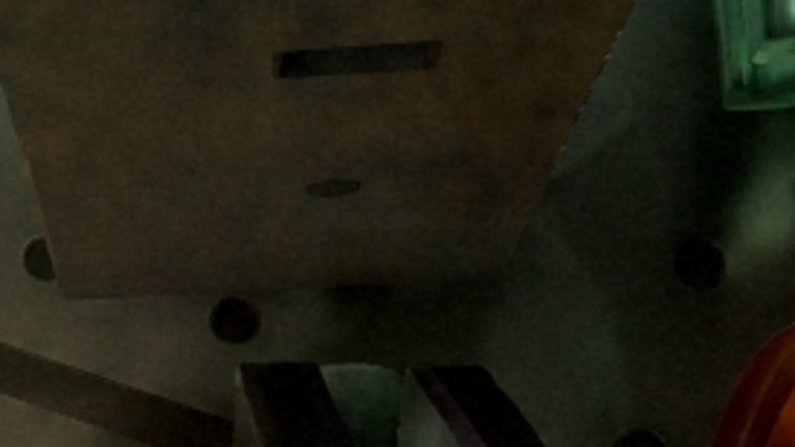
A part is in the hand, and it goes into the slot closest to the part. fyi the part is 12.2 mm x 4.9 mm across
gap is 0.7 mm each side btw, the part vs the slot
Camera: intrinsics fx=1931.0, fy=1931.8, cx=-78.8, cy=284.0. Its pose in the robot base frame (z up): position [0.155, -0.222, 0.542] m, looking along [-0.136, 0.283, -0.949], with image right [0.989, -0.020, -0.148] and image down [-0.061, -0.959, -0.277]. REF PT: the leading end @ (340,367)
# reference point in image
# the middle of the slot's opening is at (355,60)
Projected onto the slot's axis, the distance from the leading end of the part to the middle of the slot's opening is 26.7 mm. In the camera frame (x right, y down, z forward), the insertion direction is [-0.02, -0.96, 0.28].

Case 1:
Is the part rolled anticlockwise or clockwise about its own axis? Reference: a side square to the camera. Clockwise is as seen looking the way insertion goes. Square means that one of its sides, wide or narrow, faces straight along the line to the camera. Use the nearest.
clockwise
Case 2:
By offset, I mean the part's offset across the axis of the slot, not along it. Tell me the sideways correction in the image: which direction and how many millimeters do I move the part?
Right, 3.6 mm
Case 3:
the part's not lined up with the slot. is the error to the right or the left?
to the left
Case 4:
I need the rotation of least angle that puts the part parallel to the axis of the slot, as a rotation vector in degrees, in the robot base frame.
[-3, 0, 0]
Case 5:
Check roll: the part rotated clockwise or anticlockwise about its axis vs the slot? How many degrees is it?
11.6° clockwise
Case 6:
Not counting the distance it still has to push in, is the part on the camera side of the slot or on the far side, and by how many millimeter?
On the far side, 7.3 mm.
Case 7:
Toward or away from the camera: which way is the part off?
Away from the camera
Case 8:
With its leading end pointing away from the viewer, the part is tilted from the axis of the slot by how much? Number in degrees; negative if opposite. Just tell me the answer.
-3.0
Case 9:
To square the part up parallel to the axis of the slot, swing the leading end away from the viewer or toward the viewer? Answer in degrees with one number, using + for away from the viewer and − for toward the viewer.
3.0
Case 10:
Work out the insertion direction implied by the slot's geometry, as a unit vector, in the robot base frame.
[0.00, 1.00, 0.00]
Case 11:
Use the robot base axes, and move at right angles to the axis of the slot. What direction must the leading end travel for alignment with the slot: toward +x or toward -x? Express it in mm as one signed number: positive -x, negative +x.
-3.0
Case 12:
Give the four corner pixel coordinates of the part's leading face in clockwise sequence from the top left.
(276,373), (289,363), (405,362), (389,372)
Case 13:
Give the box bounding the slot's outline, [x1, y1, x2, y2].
[279, 41, 435, 78]
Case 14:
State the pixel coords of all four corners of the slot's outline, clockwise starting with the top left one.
(281,52), (435,41), (428,68), (279,78)
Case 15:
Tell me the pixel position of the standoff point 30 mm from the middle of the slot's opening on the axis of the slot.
(383,382)
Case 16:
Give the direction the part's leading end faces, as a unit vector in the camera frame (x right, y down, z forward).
[-0.02, -0.97, 0.23]
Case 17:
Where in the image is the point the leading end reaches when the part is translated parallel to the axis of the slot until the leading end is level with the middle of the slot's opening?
(318,93)
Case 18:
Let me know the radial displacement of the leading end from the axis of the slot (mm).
8.1
